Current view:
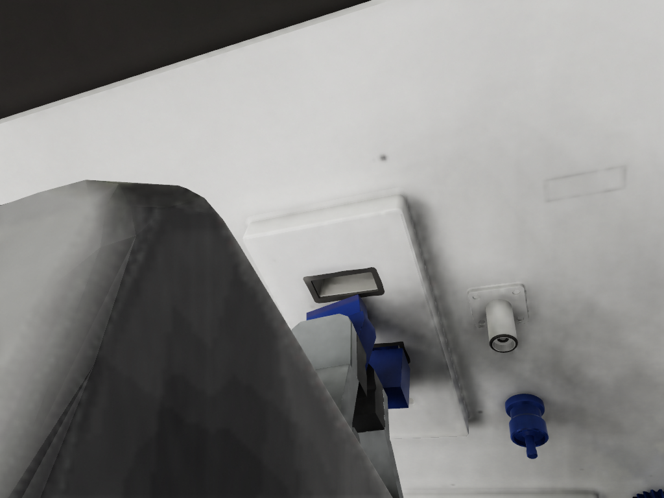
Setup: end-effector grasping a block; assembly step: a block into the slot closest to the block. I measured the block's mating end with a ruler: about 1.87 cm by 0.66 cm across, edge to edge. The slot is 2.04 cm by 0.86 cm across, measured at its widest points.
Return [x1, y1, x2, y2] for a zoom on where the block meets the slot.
[280, 240, 410, 370]
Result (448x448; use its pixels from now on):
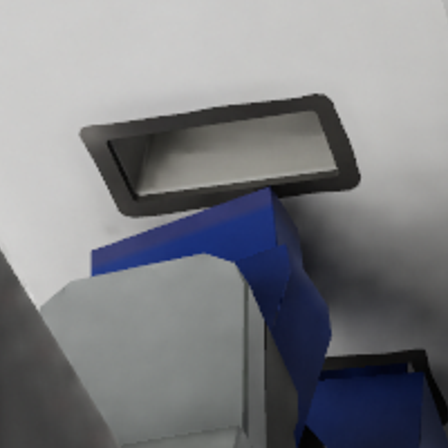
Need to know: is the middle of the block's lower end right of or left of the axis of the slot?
Left
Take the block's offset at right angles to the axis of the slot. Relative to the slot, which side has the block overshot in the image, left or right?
Left
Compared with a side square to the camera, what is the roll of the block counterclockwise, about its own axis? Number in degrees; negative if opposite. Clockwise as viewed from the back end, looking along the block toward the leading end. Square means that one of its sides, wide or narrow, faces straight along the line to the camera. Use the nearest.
23
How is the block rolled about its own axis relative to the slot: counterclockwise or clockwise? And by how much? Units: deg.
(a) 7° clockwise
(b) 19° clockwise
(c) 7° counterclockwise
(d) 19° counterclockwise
c
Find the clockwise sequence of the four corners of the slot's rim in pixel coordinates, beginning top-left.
(104,139), (315,109), (341,176), (134,203)
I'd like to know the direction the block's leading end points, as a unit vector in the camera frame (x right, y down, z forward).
[-0.04, -0.65, 0.76]
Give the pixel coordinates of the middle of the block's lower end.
(194,240)
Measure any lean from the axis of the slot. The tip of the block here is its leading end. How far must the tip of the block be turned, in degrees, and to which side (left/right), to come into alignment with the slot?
11 degrees, right
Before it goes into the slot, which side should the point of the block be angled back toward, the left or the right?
It should be angled back toward the right.
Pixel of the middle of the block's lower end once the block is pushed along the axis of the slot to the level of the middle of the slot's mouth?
(198,217)
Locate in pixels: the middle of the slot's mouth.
(222,157)
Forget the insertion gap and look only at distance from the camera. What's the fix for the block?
Move it toward the camera.
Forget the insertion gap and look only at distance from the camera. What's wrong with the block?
Too far from the camera.
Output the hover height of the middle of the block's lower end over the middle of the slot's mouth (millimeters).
3.0 mm
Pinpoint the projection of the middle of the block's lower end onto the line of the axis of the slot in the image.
(217,181)
